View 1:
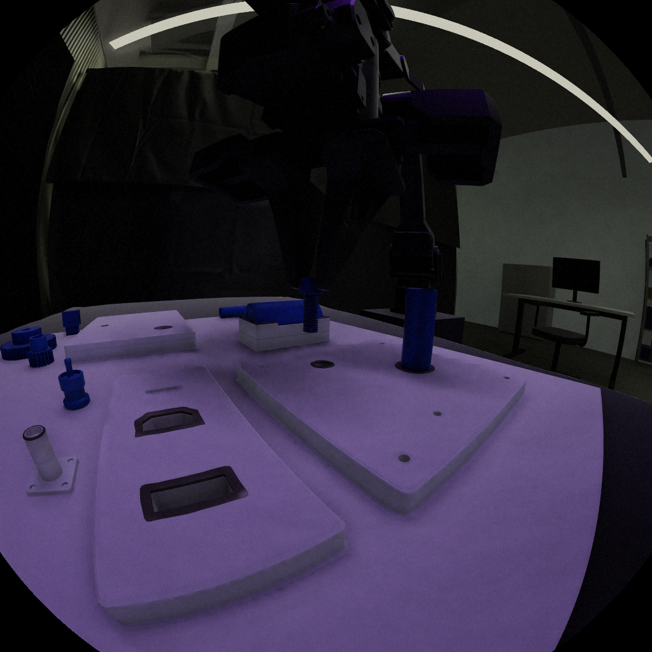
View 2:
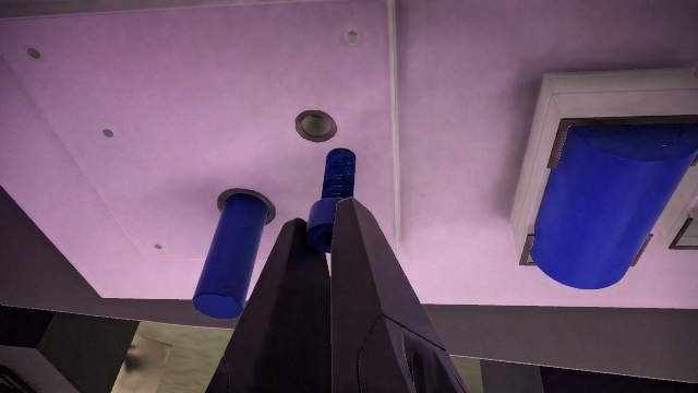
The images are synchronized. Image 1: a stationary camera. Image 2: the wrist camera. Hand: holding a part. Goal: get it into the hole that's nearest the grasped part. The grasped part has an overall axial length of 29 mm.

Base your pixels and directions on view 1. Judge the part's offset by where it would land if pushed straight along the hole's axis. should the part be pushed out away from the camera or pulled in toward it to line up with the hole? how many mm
pulled in toward the camera, 7 mm
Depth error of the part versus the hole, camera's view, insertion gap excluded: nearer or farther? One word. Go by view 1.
farther
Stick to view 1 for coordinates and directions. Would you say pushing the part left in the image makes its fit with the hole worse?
Yes
